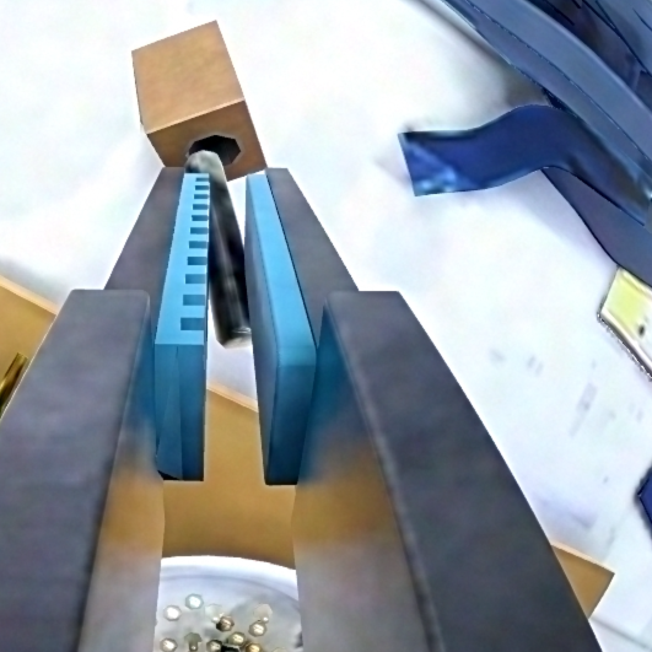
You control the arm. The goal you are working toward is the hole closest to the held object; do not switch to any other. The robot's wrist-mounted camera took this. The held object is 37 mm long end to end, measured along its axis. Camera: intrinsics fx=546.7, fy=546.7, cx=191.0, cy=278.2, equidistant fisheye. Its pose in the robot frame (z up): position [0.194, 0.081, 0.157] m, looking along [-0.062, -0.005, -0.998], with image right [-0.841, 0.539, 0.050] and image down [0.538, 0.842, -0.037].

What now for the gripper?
Move the held object 2.5 mm to the right and 2.0 mm further from the camera. Then slide it straight in.

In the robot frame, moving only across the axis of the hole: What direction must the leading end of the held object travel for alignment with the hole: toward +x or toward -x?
-x

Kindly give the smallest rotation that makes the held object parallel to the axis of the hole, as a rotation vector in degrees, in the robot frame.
[0, 0, 1]

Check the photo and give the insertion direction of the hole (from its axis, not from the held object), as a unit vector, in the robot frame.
[-0.35, -0.82, -0.46]

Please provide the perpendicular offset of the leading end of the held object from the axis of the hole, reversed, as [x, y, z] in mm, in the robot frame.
[-2.3, 1.8, -1.5]
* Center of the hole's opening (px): x=213, y=153
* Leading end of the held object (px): x=201, y=159
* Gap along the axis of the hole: 2.7 mm
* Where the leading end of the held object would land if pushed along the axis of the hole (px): x=199, y=149
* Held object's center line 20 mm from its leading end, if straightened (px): x=223, y=247
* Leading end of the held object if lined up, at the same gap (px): x=216, y=163
